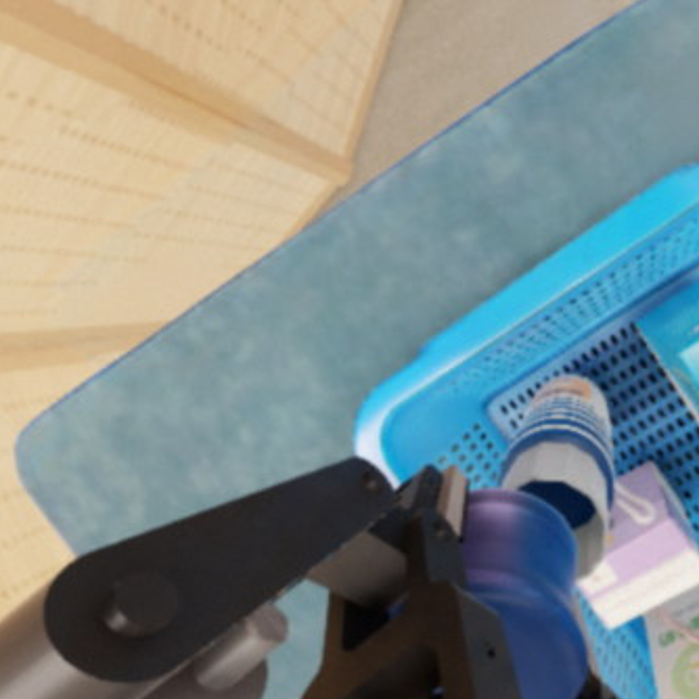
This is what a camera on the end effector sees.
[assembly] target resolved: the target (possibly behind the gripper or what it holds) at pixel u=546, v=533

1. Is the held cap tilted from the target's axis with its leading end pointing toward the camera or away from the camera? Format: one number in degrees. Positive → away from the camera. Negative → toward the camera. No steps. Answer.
-9

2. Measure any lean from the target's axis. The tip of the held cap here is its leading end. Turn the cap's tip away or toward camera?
away
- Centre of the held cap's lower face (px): (499, 554)
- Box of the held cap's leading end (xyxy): [421, 488, 577, 612]
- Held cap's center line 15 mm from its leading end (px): (492, 593)
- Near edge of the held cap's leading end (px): (516, 490)
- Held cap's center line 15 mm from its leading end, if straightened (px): (488, 584)
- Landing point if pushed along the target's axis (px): (507, 531)
